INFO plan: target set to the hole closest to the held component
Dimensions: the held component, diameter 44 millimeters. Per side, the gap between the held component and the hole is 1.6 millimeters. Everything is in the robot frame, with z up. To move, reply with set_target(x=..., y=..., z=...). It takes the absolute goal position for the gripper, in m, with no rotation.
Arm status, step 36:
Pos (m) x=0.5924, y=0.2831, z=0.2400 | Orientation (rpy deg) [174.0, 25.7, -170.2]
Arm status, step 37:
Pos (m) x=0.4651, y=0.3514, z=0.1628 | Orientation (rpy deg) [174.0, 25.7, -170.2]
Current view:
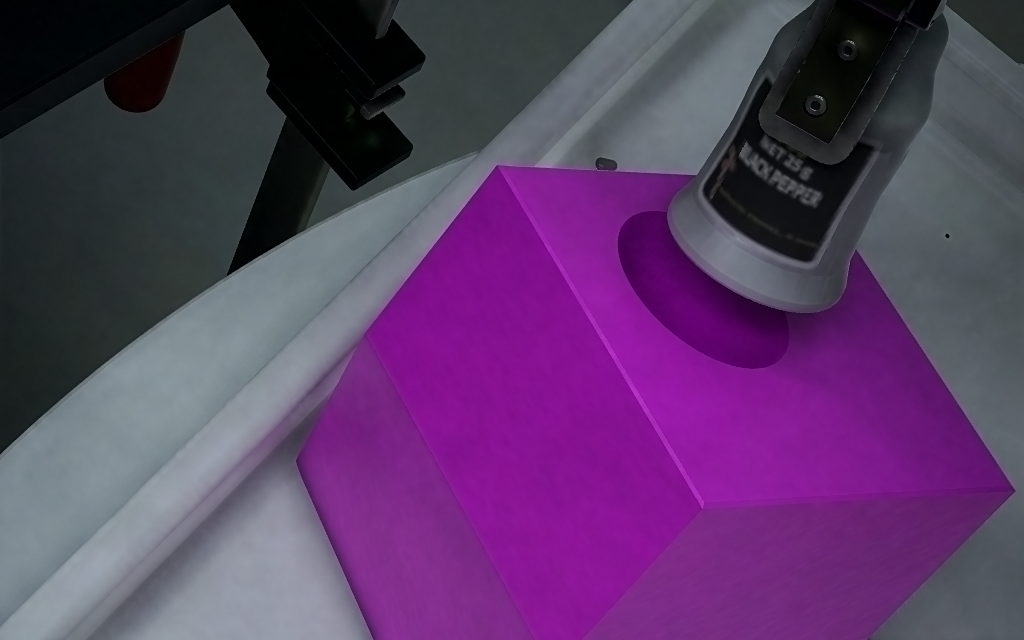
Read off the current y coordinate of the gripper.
0.3514
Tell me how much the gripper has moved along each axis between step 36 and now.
x=-0.1273, y=0.0683, z=-0.0772
